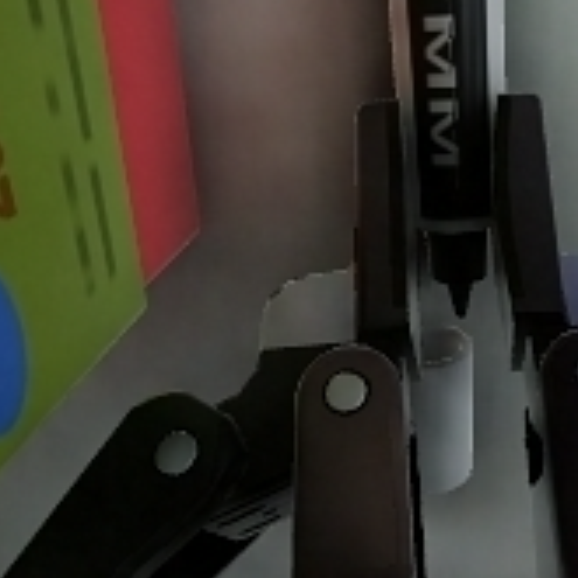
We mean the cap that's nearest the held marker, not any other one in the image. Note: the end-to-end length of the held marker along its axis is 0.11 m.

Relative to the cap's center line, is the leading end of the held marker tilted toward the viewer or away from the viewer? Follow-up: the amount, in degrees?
0 degrees

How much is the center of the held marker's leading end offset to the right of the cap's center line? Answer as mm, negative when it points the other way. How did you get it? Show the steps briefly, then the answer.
Leading end at (461,315), cap at (426,343)
Gap along the axis ≈ 4.4 mm
Pushed straight in, it lands at (461,337)
Its miss has a component of 35.2 px to the right
Scale that way ≈ 5.55 px/mm
Offset = 35.2 / 5.55 = 6.3 mm
Answer: +6.3

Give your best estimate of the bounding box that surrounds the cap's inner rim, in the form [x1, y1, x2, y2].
[393, 327, 460, 360]

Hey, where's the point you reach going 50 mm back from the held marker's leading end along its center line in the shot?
(446,15)

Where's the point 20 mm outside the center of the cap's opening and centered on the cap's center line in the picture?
(421,237)

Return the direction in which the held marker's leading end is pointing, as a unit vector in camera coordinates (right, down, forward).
[0.05, 0.93, 0.37]

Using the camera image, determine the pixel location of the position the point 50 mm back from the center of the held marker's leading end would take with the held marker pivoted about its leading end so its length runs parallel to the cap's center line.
(451,14)

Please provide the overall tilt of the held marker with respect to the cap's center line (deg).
1 degree
